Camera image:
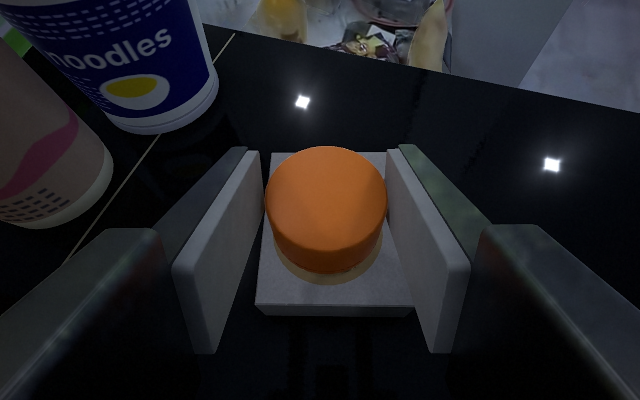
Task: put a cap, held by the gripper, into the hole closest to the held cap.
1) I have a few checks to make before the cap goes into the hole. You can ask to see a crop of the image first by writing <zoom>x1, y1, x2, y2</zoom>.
<zoom>240, 120, 470, 350</zoom>
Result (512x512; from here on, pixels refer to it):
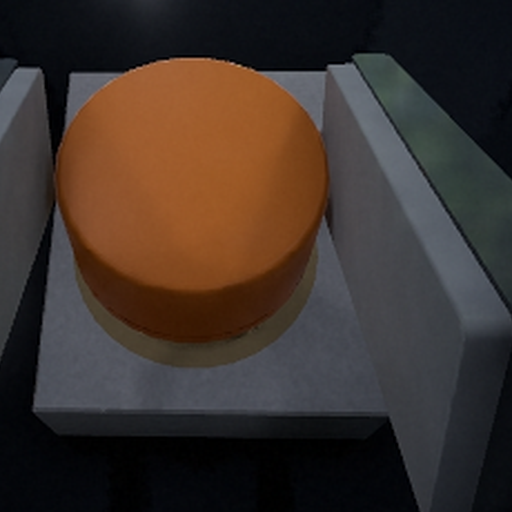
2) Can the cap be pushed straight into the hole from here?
Not yet. Shift the cap 10.7 mm to the far side. Then slide it straight in.
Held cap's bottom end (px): (192, 227)
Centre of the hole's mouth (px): (194, 246)
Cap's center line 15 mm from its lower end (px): (191, 173)
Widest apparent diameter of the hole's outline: 206 px
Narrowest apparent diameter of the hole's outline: 189 px
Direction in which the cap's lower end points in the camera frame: [0.02, 0.48, 0.87]
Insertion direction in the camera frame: [0.03, 0.48, 0.88]
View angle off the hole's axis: 23.1 degrees
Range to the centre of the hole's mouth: 13.2 cm
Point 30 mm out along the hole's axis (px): (192, 165)
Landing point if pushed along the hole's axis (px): (195, 302)
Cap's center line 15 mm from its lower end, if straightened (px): (189, 174)
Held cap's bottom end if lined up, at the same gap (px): (191, 159)
